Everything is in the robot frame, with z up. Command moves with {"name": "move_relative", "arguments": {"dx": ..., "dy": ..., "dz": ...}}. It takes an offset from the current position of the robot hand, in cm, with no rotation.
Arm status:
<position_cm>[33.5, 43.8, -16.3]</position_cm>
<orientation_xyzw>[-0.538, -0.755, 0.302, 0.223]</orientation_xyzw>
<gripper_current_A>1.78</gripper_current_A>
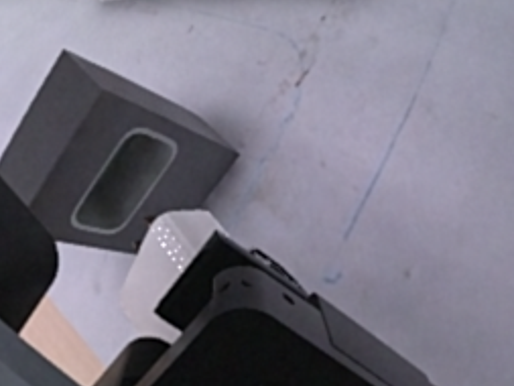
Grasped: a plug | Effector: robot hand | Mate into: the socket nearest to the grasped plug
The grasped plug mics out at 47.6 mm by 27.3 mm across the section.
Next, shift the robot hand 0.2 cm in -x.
{"name": "move_relative", "arguments": {"dx": -0.2, "dy": 0.0, "dz": 0.0}}
